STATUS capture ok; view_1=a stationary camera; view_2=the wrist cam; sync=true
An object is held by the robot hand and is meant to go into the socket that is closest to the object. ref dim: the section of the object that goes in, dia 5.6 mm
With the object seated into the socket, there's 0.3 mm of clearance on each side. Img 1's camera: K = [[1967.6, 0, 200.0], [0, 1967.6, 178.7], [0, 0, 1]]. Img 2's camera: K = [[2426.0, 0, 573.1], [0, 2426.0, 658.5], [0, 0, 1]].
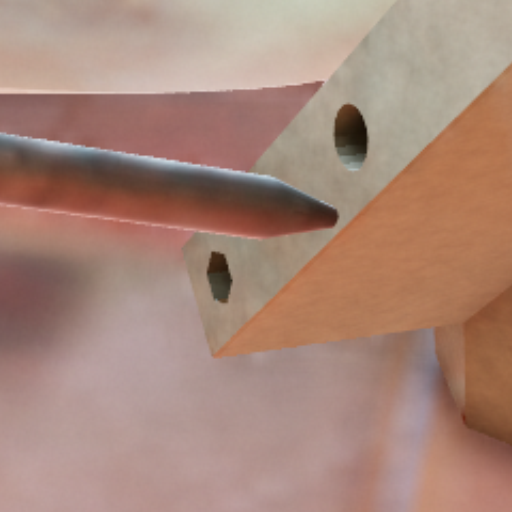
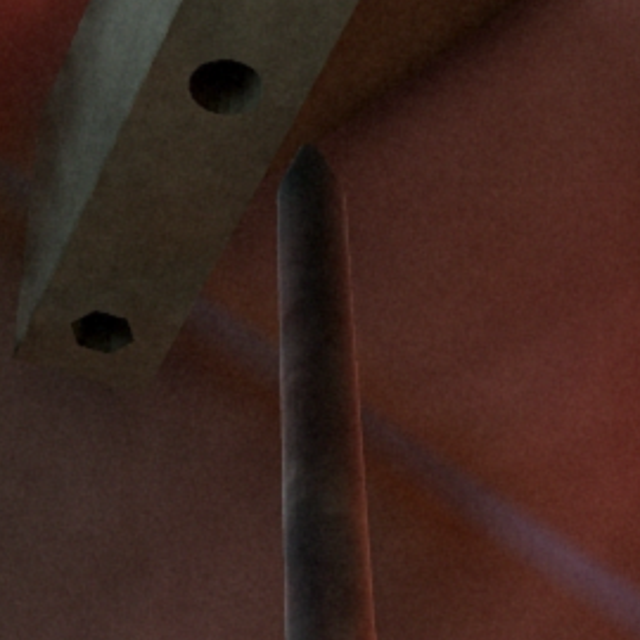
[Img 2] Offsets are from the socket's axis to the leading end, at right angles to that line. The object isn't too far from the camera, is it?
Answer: Yes, it is.

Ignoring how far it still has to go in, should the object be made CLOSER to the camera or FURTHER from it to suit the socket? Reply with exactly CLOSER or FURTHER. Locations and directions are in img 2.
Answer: CLOSER

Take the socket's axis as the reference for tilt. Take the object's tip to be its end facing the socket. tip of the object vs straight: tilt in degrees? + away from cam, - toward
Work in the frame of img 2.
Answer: +18.2°

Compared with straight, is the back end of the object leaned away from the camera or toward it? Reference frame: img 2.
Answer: Toward the camera

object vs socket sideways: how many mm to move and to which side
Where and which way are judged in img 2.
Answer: 7.1 mm, left

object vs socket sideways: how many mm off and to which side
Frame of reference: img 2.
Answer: 7.1 mm, right

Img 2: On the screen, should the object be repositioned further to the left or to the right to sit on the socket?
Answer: It should be repositioned further to the left.
